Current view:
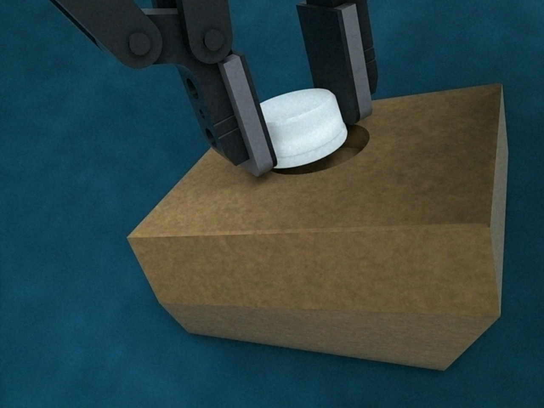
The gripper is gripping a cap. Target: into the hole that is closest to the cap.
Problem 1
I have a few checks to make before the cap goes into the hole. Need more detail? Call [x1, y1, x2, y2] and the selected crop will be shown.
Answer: [210, 30, 460, 280]
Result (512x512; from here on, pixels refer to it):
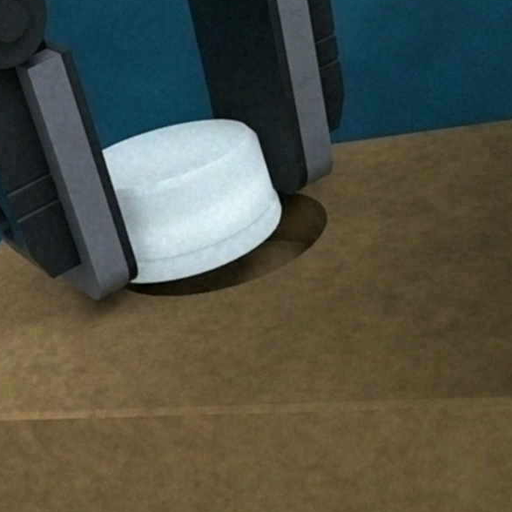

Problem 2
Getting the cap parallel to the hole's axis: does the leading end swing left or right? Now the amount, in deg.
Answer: Left, 1 degree
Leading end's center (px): [188, 238]
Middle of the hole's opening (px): [217, 240]
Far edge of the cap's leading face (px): [180, 204]
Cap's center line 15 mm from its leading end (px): [162, 153]
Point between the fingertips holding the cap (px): [177, 184]
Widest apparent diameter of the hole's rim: 222 px
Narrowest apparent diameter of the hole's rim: 90 px
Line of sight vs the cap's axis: 67 degrees
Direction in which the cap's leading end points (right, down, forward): [0.30, 0.83, 0.47]
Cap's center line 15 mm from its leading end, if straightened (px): [164, 153]
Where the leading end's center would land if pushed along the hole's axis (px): [191, 247]
